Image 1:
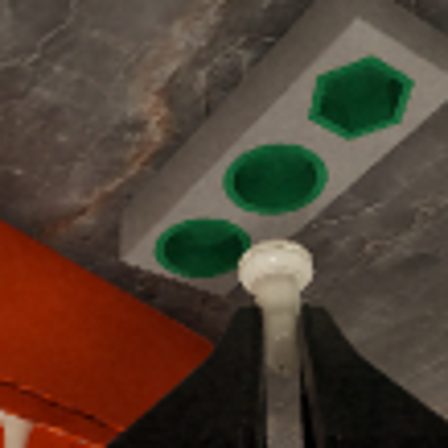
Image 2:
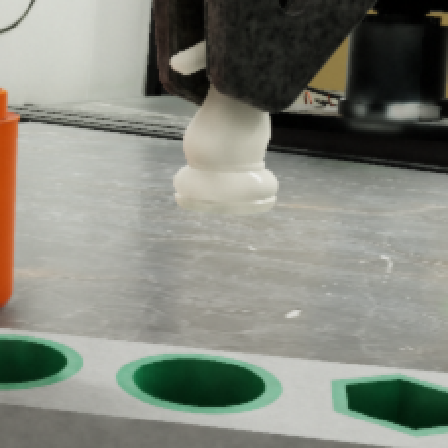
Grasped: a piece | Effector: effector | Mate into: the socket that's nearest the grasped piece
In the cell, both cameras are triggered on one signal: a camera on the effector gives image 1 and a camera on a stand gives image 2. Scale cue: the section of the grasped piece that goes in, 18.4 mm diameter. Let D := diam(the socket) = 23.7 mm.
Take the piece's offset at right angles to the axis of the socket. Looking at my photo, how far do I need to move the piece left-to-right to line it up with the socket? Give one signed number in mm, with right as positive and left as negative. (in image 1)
+2.7 mm
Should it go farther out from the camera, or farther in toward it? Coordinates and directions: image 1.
Farther out from the camera, 5.2 mm.
